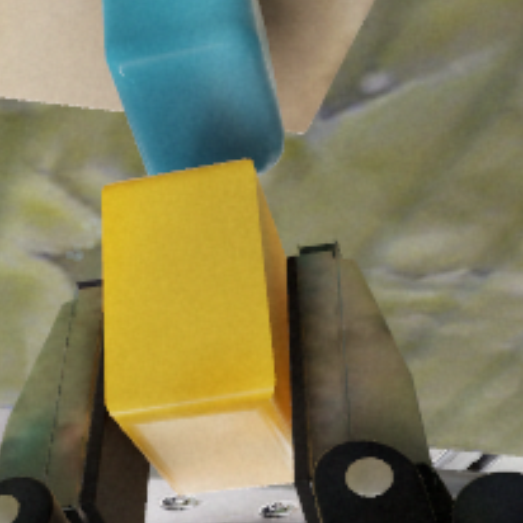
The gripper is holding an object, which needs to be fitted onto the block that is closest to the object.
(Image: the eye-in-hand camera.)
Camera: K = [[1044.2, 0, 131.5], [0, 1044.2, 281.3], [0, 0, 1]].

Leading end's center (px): (202, 230)
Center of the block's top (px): (204, 131)
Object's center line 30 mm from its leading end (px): (217, 444)
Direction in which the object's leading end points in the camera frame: [-0.03, -0.89, 0.46]

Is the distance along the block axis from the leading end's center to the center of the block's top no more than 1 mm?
No
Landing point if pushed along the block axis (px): (194, 157)

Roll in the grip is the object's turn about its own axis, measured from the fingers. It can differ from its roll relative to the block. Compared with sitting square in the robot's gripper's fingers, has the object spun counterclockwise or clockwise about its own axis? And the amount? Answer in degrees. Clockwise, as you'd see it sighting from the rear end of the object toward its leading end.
0°

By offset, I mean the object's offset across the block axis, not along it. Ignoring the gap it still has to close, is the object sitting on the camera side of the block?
No

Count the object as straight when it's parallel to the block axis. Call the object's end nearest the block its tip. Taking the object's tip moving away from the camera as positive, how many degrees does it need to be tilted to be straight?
7°

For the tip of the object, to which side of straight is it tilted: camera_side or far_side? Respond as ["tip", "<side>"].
["tip", "camera_side"]
